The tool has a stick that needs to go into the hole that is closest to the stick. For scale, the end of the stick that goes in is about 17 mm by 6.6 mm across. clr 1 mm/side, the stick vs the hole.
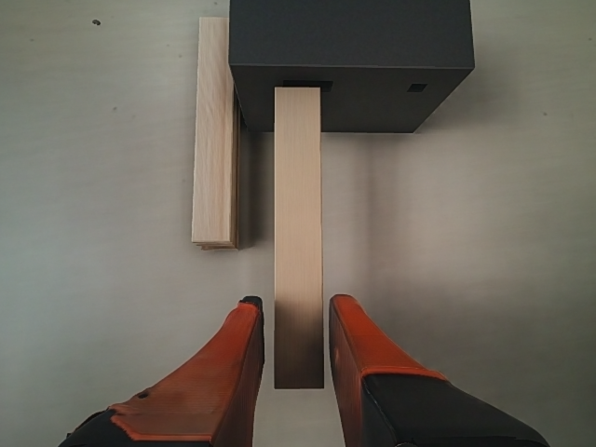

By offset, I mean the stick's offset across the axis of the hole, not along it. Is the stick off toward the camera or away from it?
toward

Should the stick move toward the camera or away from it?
away

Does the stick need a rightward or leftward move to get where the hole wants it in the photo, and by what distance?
Rightward, 3.8 mm

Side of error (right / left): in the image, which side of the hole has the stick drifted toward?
Left

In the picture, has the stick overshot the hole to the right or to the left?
It has overshot to the left.
